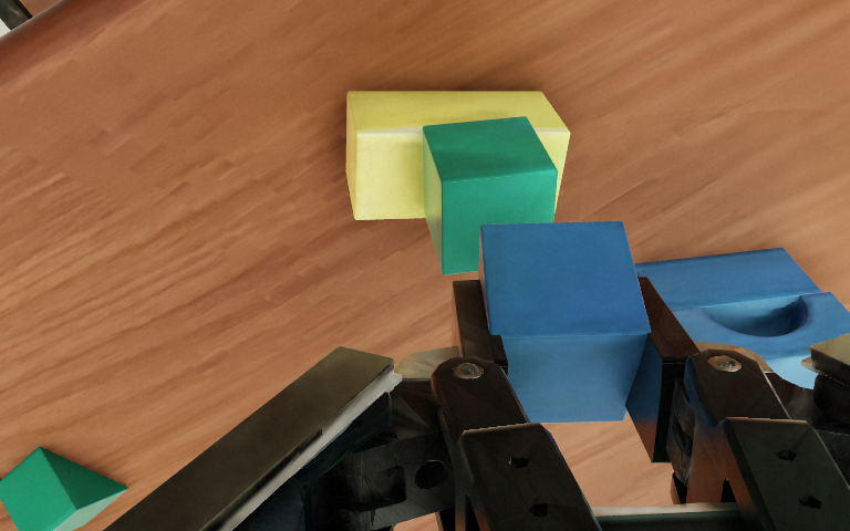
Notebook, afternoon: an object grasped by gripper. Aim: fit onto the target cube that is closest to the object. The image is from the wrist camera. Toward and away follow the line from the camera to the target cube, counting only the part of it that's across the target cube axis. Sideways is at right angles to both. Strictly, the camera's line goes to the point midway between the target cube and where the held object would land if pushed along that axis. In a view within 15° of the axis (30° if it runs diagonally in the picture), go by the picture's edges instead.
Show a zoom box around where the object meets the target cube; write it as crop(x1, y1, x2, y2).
crop(320, 41, 810, 531)
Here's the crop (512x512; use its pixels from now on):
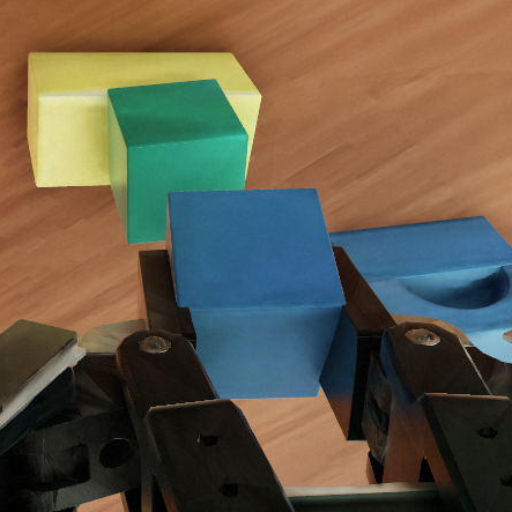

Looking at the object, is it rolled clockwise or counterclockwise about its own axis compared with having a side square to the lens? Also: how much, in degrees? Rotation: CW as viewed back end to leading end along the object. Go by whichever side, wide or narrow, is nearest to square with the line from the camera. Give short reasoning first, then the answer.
Across its leading end, its midline runs from [164, 241] to [305, 237]
Square to the camera, that would run from [165, 250] to [306, 228]
So it's rolled about 11° clockwise
So: 11° clockwise

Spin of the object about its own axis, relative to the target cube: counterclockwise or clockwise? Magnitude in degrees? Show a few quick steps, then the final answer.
Across its leading end, its midline runs from [164, 241] to [305, 237]
Matched to the target cube, that would run from [164, 241] to [305, 238]
So it's rolled about 1° counterclockwise
So: 1° counterclockwise

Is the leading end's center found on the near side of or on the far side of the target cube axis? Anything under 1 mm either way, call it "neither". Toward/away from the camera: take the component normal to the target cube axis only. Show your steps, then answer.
Leading end at [235, 239], target cube at [187, 192]
Gap along the axis ≈ 31.4 mm
Pushed straight on, it lands at [197, 160]
Its miss has a component of 25.2 px to the near side
Scale that way ≈ 3.41 px/mm
Offset = 25.2 / 3.41 = 7.4 mm
So: near side

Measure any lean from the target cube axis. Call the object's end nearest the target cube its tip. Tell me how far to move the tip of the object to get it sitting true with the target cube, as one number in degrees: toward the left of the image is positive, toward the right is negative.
12°

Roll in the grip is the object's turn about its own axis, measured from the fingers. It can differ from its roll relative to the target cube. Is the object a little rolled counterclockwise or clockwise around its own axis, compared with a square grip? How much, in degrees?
1° counterclockwise

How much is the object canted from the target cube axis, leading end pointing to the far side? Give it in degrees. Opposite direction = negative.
-7
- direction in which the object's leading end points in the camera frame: [-0.02, -0.74, 0.67]
